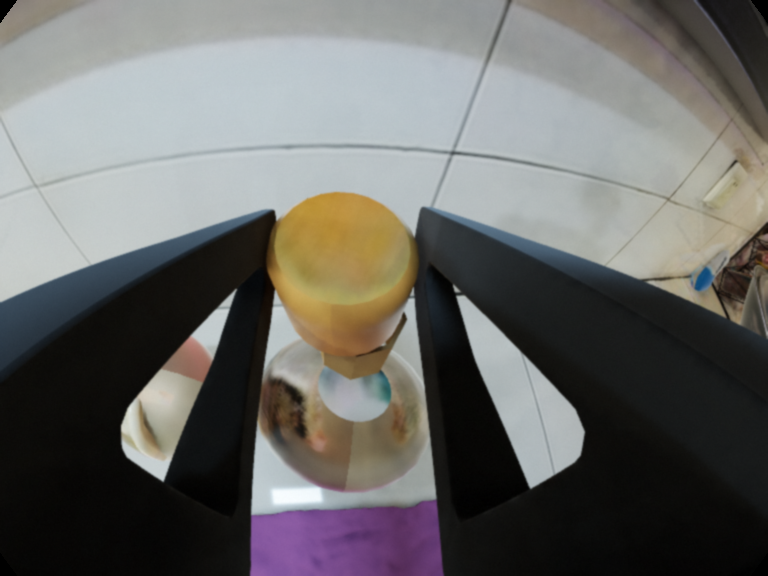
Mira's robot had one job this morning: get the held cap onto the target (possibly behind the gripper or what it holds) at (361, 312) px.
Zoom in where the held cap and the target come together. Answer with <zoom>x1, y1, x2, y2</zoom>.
<zoom>240, 190, 470, 420</zoom>
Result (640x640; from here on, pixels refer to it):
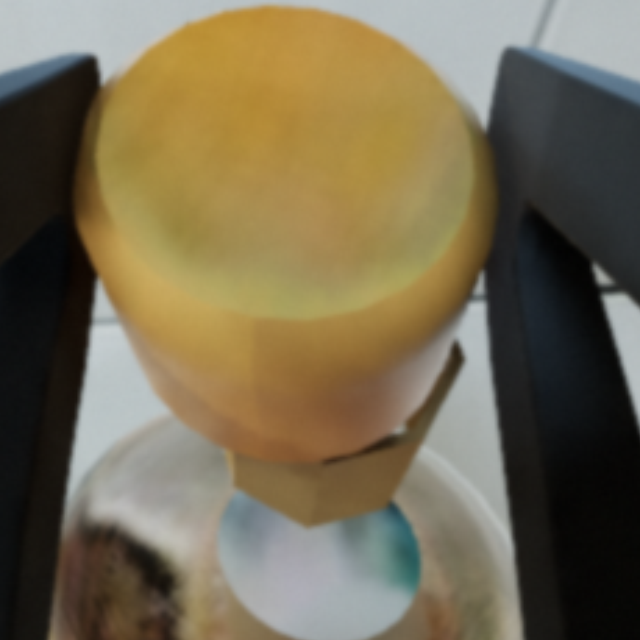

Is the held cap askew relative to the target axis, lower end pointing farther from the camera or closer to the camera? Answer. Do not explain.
Farther

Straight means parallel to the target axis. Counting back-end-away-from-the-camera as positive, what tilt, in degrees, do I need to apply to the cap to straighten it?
5 degrees

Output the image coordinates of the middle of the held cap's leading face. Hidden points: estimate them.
(289,304)

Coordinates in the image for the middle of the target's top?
(339,342)

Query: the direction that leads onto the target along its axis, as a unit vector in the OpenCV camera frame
[-0.17, 0.52, 0.84]

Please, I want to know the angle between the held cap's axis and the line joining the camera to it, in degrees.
24

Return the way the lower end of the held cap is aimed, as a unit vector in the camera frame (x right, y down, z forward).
[-0.15, 0.44, 0.88]

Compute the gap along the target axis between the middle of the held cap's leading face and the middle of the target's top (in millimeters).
7.6

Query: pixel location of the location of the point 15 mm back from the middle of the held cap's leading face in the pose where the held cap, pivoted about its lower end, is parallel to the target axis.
(300,220)

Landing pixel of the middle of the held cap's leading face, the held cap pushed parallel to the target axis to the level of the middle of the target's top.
(285,337)
